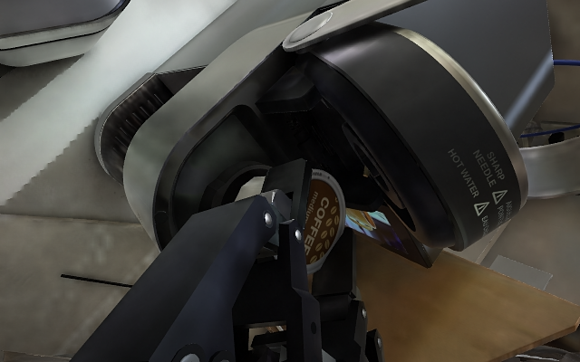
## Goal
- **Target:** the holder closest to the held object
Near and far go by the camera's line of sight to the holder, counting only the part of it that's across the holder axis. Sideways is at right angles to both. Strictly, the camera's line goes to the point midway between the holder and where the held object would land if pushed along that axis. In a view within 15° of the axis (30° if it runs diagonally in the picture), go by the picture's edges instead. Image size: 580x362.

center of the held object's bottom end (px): (259, 207)
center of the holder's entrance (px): (256, 206)
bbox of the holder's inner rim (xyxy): [220, 168, 288, 242]
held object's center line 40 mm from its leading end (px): (305, 220)
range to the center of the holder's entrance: 20.1 cm
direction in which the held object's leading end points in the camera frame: [-0.64, -0.10, 0.76]
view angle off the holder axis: 33 degrees
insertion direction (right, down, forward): [-0.56, -0.22, 0.80]
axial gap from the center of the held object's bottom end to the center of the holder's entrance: 4.1 mm
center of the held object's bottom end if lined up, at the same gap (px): (259, 208)
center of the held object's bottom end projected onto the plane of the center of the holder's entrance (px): (256, 205)
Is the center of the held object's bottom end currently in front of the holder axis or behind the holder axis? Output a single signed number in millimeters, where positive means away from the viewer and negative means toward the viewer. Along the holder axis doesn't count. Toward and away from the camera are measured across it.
-0.3
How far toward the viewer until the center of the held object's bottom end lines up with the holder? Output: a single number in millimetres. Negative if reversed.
-0.3
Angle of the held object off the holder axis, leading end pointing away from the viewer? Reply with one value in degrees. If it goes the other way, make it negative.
-1
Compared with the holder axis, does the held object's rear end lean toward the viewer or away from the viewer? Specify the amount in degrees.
away, 1 degree
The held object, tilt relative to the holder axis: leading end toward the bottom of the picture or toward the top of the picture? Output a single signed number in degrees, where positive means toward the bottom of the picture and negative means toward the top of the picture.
8
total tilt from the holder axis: 8 degrees
